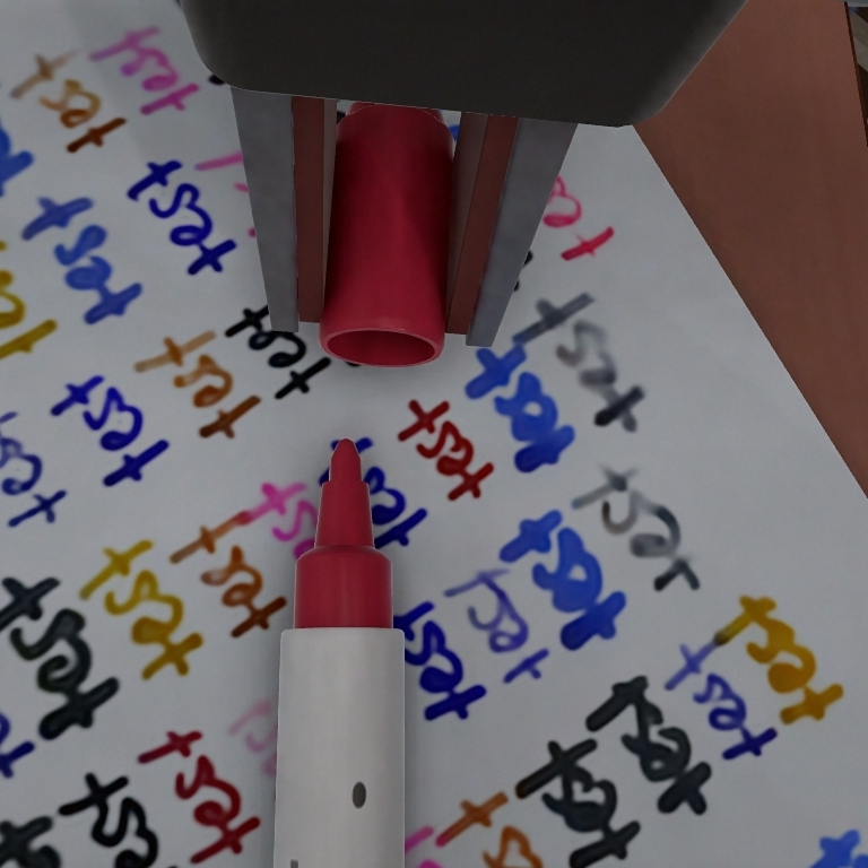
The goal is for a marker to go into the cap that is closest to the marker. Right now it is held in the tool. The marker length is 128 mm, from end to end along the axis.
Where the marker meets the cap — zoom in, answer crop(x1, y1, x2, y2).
crop(210, 260, 620, 670)
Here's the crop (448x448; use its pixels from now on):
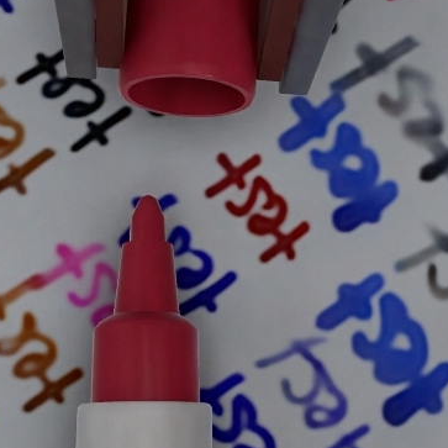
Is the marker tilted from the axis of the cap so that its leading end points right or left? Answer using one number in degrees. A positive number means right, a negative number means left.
-3
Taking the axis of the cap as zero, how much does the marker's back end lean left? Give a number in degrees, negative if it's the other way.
-3
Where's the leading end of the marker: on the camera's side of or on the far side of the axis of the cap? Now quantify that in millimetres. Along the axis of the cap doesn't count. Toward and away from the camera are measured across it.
Far side, 14 mm
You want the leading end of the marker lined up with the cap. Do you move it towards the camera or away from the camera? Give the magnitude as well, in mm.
Towards, 14 mm
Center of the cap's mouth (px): (186, 97)
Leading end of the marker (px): (148, 193)
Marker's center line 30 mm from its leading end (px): (144, 430)
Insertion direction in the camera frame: [0.05, -0.97, 0.24]
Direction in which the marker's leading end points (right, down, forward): [-0.01, -0.97, 0.24]
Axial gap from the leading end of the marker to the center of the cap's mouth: 9 mm
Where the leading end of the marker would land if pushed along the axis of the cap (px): (152, 129)
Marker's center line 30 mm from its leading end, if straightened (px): (131, 430)
